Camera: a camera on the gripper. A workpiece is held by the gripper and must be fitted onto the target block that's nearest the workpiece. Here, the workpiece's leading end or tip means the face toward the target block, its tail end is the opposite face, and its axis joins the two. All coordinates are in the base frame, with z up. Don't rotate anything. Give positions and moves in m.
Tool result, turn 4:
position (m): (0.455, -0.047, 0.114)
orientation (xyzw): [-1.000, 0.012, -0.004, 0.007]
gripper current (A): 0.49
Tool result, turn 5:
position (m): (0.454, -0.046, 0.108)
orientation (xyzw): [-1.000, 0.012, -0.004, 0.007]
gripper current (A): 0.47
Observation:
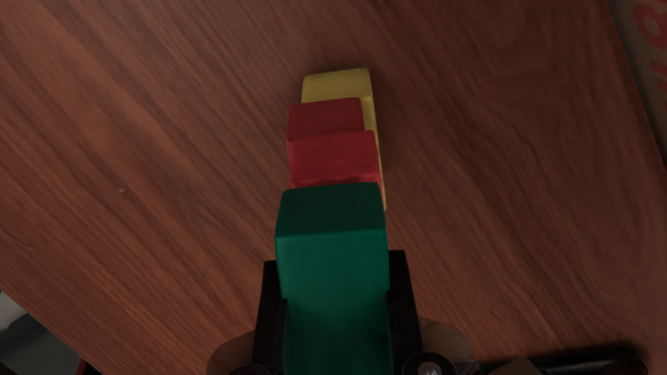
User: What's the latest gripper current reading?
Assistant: 0.47 A
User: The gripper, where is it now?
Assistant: (0.454, -0.046, 0.108)
